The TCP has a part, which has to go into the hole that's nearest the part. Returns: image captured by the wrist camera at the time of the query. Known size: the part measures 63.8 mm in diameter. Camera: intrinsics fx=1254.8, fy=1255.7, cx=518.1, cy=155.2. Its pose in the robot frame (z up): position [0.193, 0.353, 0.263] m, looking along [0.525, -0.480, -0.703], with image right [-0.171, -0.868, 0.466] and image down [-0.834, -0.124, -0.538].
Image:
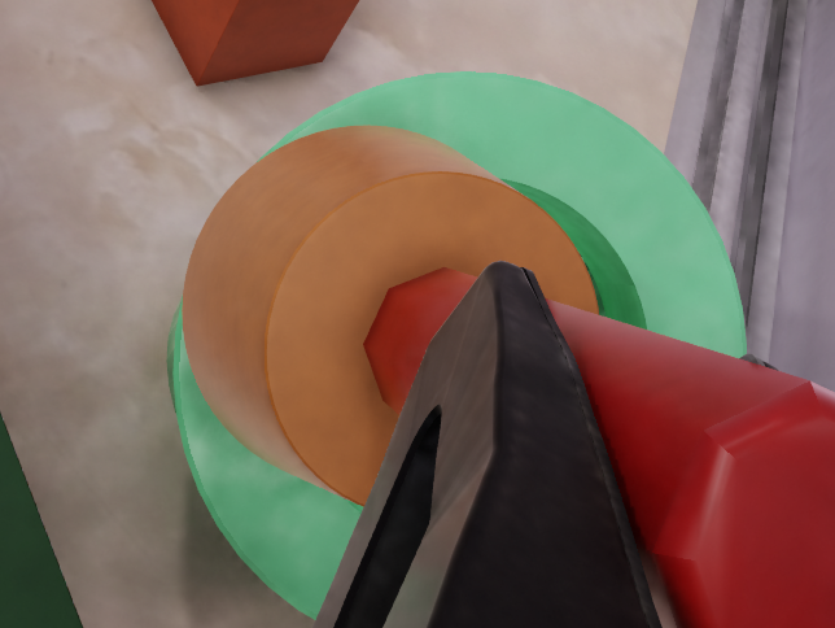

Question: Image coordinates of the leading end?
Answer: (367, 304)
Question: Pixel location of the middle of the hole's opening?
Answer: (473, 359)
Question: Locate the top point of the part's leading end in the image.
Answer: (371, 125)
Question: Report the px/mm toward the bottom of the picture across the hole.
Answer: 5.5
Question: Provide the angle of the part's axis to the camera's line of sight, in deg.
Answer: 13°
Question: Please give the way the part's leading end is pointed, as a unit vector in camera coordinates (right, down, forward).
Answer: [-0.31, 0.01, 0.95]
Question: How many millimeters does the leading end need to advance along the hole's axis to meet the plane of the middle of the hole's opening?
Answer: Hard to tell when looking along the axis: roughly 0 to 17 mm. A look from the side would help.
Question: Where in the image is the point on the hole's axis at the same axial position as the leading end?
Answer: (477, 361)
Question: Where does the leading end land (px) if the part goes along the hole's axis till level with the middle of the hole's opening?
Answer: (365, 304)
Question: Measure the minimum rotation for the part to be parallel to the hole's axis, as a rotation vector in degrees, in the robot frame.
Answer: [-6, 3, -5]
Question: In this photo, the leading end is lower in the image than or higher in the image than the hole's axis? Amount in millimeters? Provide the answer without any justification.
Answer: Higher, 10.2 mm
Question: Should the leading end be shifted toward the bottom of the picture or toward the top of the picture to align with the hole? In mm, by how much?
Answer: Down, 10.2 mm
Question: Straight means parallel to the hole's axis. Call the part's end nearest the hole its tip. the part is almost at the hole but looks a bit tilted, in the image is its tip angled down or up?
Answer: its tip is angled up.
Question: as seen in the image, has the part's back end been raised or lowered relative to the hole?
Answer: it's been lowered.
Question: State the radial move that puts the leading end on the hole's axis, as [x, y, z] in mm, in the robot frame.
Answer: [-10.5, -19.6, 1.3]
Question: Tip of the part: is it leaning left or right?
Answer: Left.
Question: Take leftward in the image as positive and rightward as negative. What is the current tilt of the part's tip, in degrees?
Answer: 7°
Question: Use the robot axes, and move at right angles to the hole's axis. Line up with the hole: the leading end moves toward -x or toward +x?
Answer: -x
